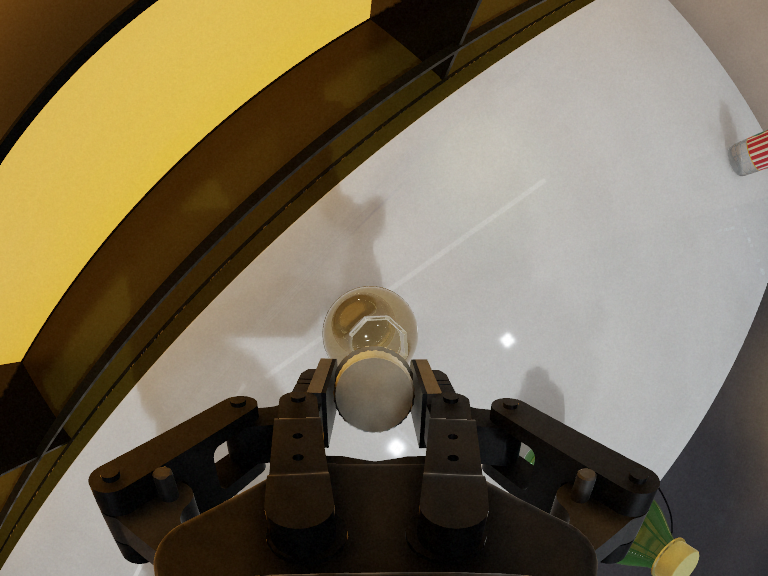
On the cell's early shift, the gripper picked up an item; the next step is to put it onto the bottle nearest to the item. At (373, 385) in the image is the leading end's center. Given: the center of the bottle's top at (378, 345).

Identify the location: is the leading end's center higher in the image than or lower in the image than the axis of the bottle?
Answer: Lower
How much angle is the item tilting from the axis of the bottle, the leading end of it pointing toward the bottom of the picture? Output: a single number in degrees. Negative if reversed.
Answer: 0
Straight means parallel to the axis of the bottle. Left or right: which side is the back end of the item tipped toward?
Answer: Left
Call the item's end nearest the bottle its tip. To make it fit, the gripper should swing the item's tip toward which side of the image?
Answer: Left
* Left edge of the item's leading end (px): (333, 385)
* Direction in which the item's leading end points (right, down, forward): [-0.03, 0.04, 1.00]
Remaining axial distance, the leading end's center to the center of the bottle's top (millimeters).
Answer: Unclear when looking along the axis: about 7 to 24 mm. A look from the side would help.
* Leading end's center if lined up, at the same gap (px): (380, 348)
